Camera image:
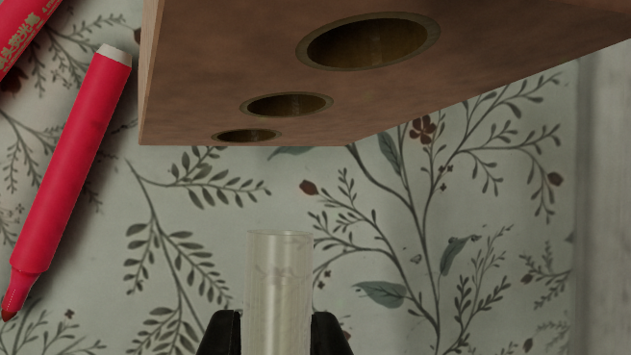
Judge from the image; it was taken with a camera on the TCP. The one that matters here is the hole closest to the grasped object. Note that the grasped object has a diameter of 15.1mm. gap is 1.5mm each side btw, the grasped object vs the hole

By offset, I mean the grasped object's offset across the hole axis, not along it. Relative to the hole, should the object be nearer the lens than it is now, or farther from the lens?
Nearer
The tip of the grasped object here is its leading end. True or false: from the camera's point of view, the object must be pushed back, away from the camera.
False
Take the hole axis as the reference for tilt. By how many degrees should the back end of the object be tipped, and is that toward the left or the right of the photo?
6°, toward the right.
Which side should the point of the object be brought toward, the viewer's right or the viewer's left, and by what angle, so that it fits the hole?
The viewer's left, 6°
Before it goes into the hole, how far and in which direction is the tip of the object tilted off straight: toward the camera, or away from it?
2° toward the camera
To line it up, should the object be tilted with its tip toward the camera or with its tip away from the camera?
Tilt it 2° with its tip away from the camera.
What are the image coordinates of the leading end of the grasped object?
[280, 232]
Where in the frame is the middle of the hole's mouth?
[286, 106]
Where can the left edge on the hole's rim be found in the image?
[247, 108]
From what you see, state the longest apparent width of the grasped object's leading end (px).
67 px
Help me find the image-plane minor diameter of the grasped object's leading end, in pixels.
5 px
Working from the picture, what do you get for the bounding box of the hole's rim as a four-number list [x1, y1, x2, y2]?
[247, 94, 326, 116]
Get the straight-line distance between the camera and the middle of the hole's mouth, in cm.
9.6 cm
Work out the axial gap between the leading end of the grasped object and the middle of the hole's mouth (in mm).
28.4 mm
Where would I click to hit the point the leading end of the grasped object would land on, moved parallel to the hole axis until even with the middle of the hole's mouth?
[272, 109]
